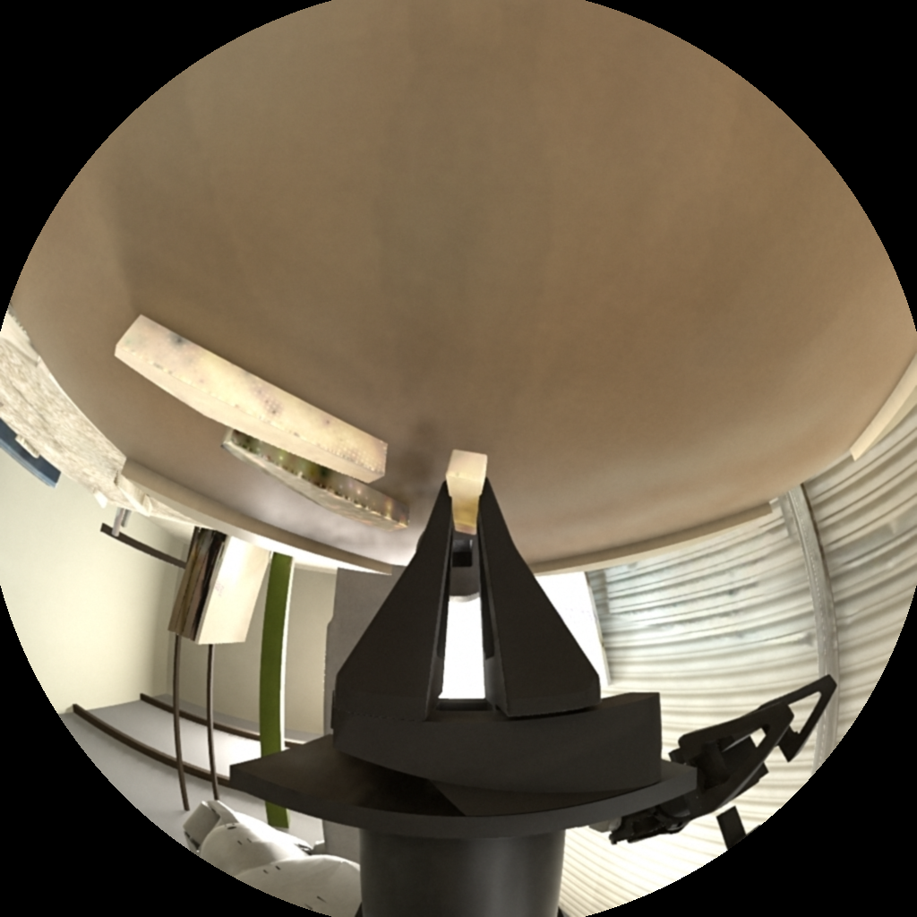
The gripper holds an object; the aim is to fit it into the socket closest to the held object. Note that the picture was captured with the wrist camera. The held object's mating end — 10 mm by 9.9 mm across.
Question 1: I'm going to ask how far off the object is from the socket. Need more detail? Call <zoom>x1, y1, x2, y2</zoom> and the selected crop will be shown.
<zoom>410, 460, 530, 580</zoom>
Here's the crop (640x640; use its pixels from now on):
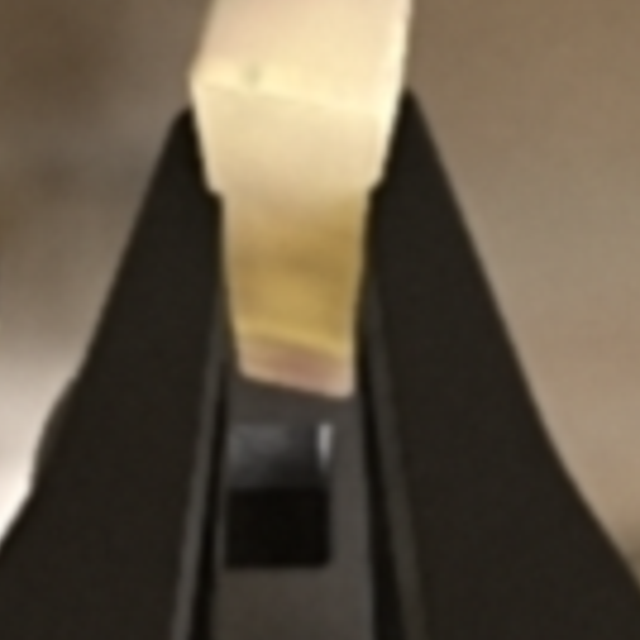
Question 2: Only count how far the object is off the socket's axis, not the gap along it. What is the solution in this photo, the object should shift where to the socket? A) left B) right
A
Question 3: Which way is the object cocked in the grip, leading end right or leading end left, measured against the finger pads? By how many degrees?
1.0° right
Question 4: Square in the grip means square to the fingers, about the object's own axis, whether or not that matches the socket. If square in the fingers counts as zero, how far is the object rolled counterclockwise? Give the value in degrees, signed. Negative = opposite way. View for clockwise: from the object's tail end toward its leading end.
-11.7
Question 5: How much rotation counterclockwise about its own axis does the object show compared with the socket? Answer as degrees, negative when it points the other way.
-11.9
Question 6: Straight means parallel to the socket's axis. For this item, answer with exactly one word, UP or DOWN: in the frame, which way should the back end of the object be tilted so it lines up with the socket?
DOWN
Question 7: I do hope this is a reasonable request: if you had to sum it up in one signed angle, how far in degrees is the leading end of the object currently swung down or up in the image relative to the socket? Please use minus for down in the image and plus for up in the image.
-3.2°
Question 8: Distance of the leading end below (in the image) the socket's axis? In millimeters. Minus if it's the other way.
-8.0
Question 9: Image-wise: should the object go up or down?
Down
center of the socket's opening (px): (259, 496)
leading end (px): (309, 336)
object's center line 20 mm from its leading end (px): (309, 229)
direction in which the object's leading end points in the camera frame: [0.03, 0.55, 0.84]
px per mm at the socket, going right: 11.3
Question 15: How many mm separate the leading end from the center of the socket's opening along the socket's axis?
Can't tell exactly from nearly end-on: about 10 to 27 mm. A side view would help.
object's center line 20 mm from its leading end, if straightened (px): (311, 243)
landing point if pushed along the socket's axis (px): (307, 410)
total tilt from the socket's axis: 3.2°
